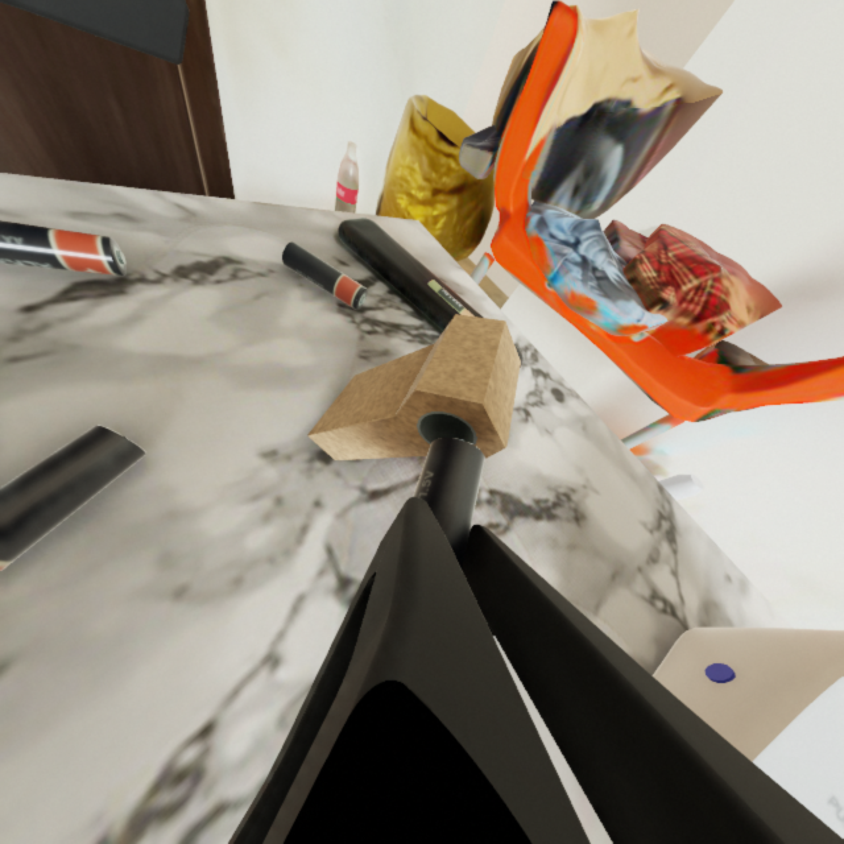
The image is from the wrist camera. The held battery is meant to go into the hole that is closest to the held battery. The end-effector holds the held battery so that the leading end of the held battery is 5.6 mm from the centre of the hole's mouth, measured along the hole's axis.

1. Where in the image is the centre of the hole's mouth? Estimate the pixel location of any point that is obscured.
(446, 433)
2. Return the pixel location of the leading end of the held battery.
(457, 451)
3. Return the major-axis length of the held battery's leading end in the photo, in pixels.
56 px
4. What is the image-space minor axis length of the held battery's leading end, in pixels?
25 px
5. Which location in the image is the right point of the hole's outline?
(473, 442)
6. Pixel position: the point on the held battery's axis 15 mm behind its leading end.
(441, 508)
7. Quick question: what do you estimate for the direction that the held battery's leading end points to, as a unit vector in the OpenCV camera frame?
[0.31, -0.81, 0.50]
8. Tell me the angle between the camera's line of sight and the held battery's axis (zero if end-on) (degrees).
63°
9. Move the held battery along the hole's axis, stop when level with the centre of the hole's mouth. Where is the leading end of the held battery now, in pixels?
(462, 434)
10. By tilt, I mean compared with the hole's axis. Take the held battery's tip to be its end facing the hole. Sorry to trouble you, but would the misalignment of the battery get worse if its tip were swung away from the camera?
No
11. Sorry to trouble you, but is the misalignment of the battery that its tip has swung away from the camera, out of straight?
No
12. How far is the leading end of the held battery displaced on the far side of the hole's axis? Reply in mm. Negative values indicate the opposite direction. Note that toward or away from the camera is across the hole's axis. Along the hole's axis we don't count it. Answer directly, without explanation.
-1.9
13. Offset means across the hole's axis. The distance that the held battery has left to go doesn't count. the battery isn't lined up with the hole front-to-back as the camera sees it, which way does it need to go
back, away from the camera
